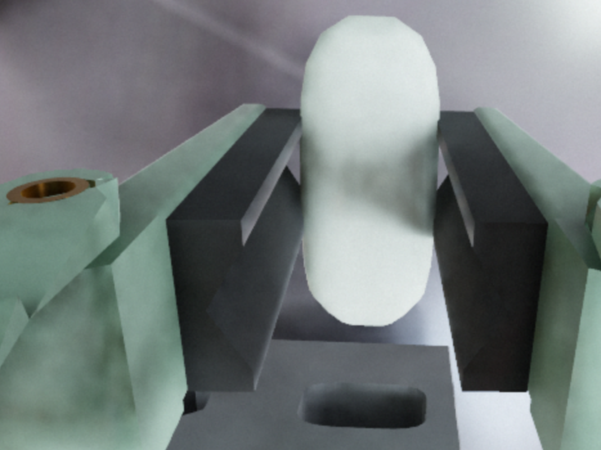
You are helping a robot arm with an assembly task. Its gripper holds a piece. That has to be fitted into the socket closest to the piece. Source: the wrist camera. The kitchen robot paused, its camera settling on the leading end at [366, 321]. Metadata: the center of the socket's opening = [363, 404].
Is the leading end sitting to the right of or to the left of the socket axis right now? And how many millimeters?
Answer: right, 0.5 mm
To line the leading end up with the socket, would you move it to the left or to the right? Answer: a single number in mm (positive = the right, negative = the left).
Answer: -0.5
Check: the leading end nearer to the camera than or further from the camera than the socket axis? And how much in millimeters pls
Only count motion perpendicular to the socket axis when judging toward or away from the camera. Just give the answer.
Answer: further, 1.8 mm
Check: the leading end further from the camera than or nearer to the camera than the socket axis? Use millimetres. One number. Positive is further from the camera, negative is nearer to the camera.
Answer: 1.8
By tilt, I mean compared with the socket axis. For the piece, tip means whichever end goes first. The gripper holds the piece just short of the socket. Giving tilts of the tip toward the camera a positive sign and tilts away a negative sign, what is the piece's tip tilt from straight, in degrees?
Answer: +2°
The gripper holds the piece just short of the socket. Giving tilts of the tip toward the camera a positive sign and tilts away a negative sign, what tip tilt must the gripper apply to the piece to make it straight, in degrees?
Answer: -2°
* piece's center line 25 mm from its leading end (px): [368, 200]
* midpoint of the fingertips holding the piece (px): [369, 166]
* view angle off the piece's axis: 61°
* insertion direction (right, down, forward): [-0.02, 0.96, 0.26]
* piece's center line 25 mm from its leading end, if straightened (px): [367, 201]
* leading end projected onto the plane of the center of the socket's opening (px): [366, 398]
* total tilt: 2°
